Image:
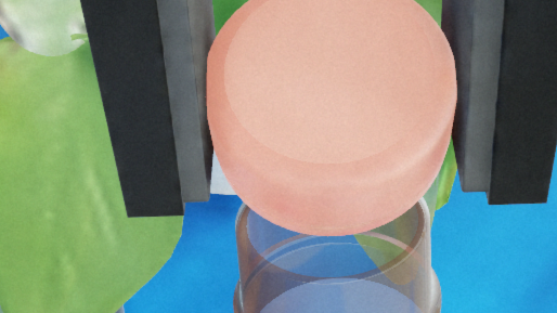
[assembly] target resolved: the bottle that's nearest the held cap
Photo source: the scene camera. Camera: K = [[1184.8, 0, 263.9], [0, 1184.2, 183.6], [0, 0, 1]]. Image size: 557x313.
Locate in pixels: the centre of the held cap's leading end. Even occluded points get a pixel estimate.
[330, 131]

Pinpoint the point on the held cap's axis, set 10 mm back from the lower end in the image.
[329, 91]

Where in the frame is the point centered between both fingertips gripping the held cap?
[331, 132]

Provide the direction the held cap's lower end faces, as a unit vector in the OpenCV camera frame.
[0.06, 0.44, 0.90]

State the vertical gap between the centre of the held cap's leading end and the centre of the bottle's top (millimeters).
11 mm

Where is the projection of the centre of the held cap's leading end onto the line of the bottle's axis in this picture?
[328, 151]

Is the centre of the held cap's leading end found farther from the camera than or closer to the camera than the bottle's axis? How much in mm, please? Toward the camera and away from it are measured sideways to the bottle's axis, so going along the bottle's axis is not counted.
Farther, 4 mm

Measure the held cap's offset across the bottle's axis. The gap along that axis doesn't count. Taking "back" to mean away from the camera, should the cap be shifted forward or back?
forward

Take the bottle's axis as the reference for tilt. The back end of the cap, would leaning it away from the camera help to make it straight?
Yes

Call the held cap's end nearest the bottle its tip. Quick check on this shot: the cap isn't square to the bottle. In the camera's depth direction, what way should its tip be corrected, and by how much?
Toward the camera, 26°
